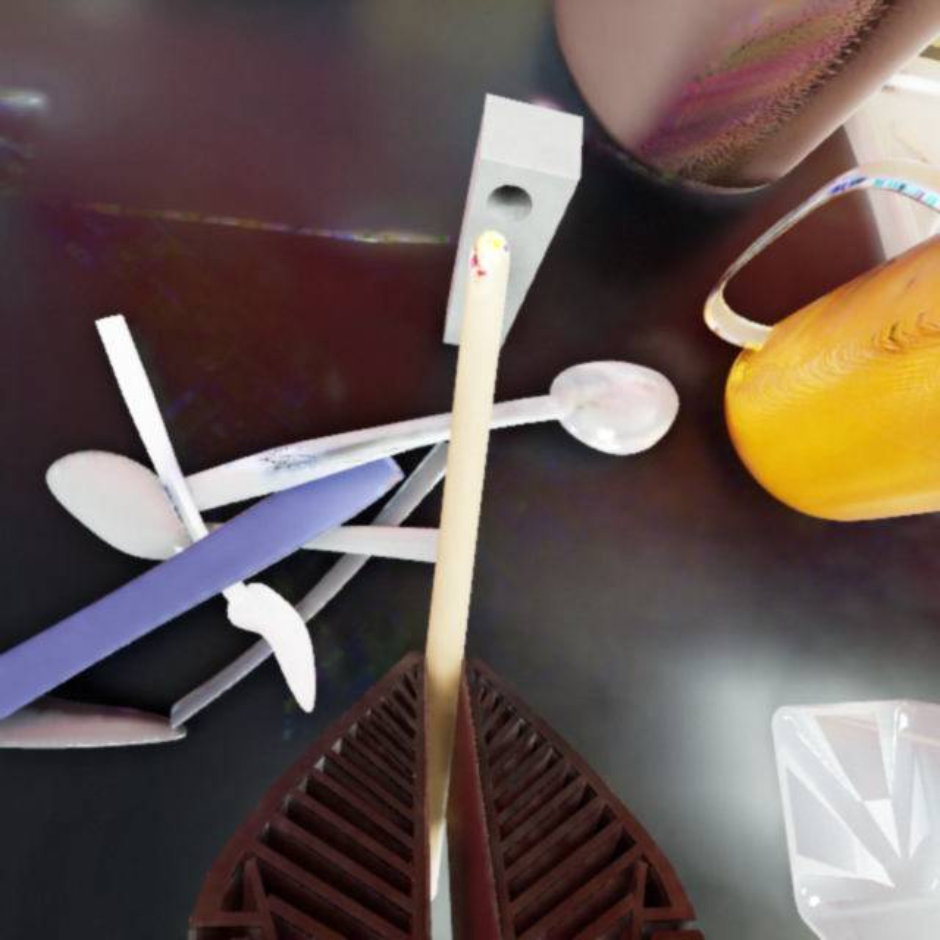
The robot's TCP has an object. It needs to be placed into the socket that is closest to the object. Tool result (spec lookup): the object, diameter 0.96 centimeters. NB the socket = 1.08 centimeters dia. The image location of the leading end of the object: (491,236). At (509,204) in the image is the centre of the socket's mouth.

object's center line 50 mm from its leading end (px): (469,436)
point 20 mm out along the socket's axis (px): (502,278)
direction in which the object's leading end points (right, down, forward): [0.11, -0.98, 0.17]
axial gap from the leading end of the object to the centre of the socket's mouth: 5 mm
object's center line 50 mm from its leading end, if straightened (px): (472,433)
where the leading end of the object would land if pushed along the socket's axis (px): (493,217)
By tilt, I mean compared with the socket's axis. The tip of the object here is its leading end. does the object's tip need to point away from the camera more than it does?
yes
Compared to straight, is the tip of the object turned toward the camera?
Yes
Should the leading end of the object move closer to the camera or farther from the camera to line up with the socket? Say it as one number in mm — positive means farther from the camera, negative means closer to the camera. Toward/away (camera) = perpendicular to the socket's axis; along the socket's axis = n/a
-4
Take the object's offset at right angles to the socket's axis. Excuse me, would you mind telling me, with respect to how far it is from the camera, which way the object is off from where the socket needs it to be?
Too far from the camera
